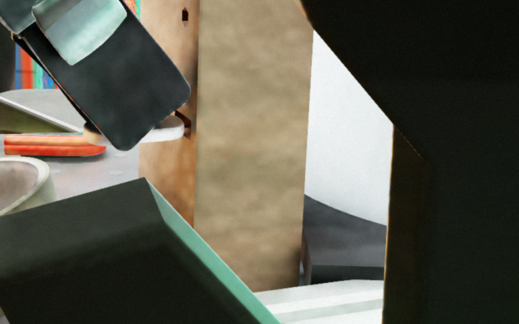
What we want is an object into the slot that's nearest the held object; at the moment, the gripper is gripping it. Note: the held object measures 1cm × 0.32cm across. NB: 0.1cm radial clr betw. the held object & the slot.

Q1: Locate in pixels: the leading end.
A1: x=181, y=125

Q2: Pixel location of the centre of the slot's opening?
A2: x=182, y=124

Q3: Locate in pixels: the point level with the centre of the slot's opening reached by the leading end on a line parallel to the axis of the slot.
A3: x=189, y=125

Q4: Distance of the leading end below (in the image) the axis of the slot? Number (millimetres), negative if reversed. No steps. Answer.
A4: 0.3

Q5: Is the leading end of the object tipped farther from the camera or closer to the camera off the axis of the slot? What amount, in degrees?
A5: 0°

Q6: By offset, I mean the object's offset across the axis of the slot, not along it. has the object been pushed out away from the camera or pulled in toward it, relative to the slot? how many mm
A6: pulled in toward the camera, 5.2 mm

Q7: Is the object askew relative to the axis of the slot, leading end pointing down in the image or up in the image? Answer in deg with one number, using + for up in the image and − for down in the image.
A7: 1
